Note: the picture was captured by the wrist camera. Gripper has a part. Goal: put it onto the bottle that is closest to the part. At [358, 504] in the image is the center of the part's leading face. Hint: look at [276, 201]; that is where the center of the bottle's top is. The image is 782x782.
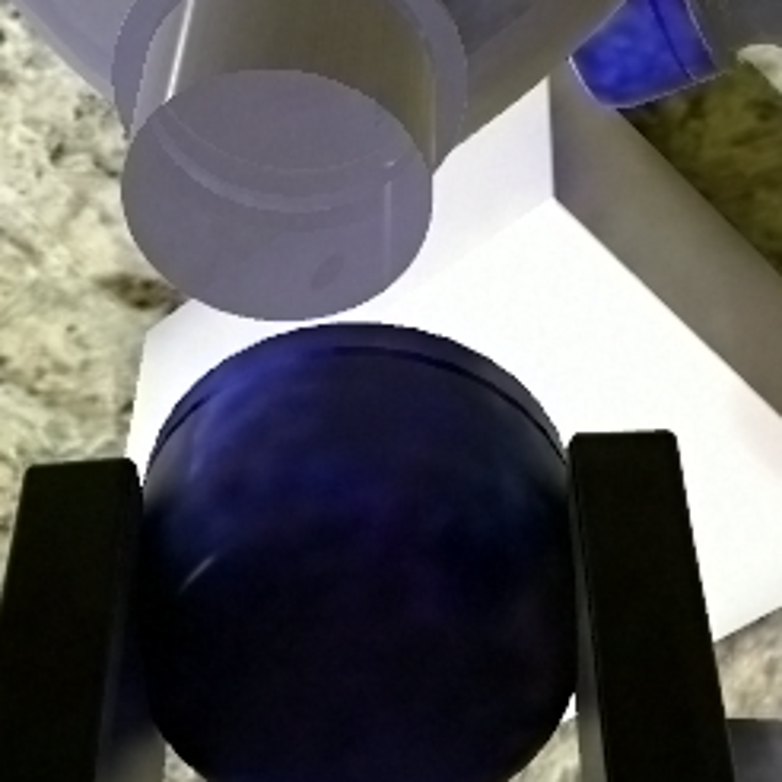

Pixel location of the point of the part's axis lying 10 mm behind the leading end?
[356, 591]
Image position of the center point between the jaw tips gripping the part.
[354, 553]
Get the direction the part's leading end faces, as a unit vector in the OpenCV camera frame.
[0.04, -0.56, 0.83]
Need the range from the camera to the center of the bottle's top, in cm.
18.5 cm
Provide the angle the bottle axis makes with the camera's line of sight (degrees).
37
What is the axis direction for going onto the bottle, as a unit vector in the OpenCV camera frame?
[0.06, -0.68, 0.73]
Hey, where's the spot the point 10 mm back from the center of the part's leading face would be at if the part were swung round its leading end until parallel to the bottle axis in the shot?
[353, 607]
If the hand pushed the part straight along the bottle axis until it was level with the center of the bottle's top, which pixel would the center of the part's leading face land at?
[373, 207]
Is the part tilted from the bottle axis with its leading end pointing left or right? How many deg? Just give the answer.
1° left
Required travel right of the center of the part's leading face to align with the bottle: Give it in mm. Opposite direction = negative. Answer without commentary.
-8.1
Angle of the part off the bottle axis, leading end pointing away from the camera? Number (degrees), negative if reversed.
9
